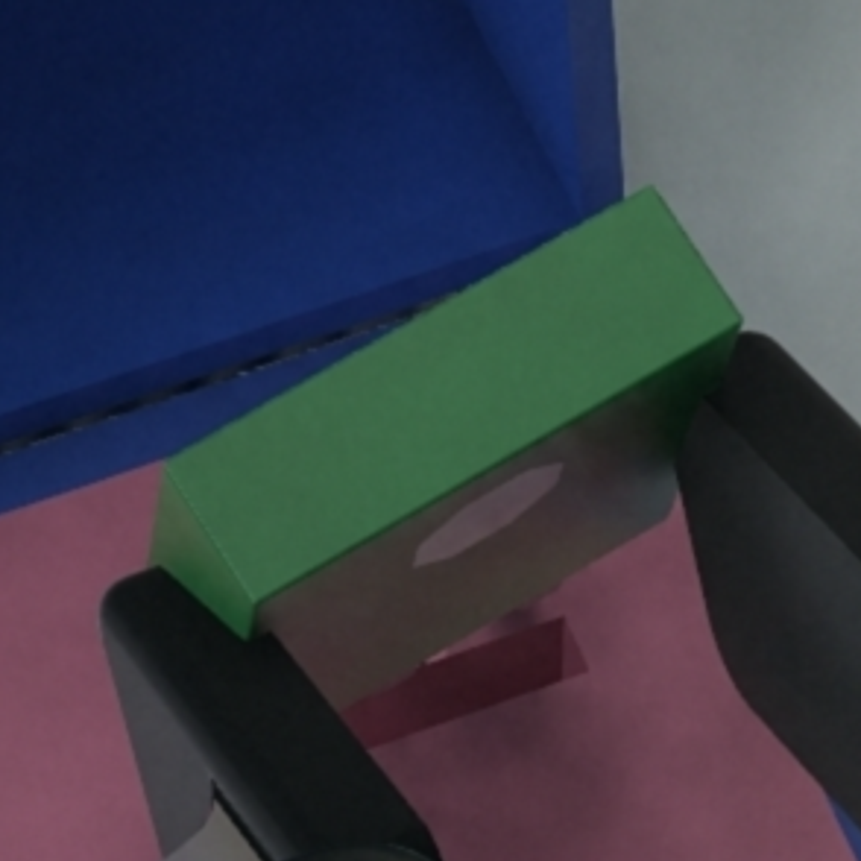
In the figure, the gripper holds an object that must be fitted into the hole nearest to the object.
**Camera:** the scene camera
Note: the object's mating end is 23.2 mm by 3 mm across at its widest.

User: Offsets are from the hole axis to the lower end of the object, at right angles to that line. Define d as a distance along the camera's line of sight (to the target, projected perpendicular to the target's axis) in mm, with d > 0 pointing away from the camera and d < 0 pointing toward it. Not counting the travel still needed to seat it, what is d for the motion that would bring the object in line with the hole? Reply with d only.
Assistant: -1.7
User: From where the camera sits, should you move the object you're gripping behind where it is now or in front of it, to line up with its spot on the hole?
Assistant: In front
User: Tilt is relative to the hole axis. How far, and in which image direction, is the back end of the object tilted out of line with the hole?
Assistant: 5° to the right
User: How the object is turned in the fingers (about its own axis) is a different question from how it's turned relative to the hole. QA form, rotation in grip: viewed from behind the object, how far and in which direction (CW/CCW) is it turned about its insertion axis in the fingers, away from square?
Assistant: 9° CCW
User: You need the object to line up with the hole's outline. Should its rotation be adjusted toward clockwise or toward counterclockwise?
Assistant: It should be adjusted toward clockwise.
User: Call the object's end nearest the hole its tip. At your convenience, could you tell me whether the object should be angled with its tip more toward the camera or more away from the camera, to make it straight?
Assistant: Toward
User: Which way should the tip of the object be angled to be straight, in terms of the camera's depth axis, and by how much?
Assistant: Toward the camera, 12°
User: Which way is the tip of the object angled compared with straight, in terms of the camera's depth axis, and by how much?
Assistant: Away from the camera, 12°
